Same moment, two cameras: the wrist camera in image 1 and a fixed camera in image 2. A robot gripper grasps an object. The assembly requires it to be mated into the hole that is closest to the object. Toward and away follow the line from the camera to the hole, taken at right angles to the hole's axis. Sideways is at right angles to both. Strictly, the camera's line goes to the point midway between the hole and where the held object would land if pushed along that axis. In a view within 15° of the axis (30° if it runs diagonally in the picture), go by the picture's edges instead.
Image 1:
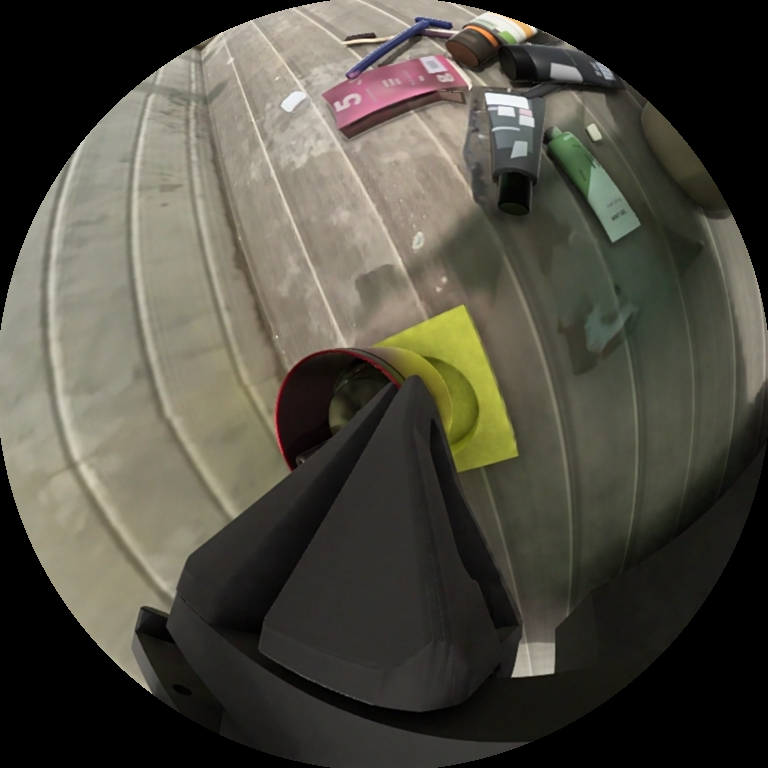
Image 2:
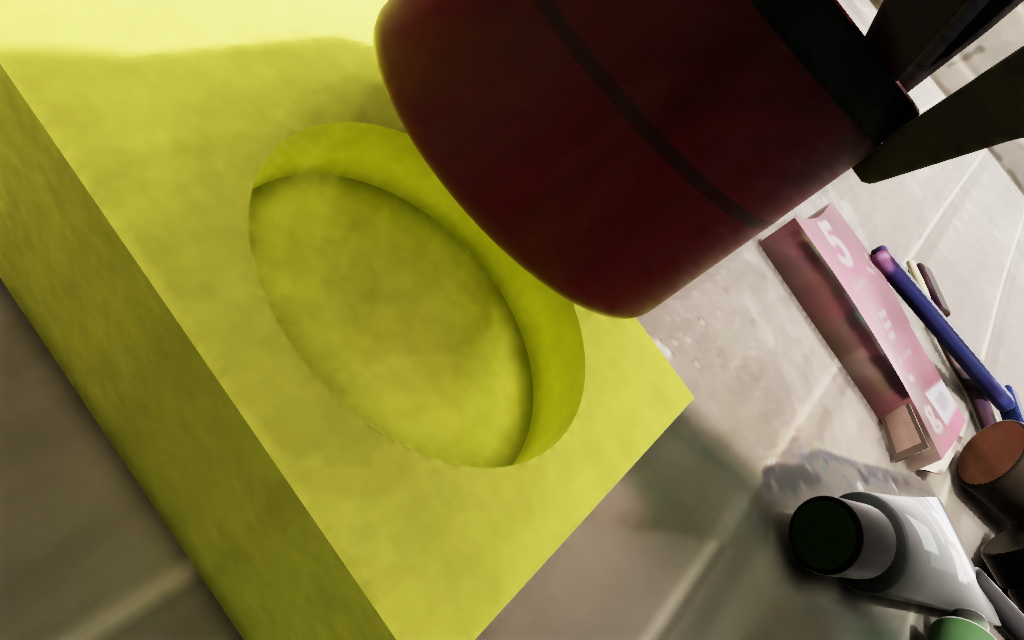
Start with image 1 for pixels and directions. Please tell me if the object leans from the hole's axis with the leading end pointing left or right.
right

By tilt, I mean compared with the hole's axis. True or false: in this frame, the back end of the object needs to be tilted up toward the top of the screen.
False

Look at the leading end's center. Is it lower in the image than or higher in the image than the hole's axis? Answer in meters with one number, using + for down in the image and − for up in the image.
-0.0079
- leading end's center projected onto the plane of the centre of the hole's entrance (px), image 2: (453, 228)
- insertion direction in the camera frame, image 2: [-0.62, 0.50, 0.60]
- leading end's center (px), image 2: (524, 159)
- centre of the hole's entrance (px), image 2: (437, 281)
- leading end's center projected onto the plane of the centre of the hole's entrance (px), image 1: (401, 397)
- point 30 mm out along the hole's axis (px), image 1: (408, 435)
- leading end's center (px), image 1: (390, 410)
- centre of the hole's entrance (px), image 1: (421, 412)
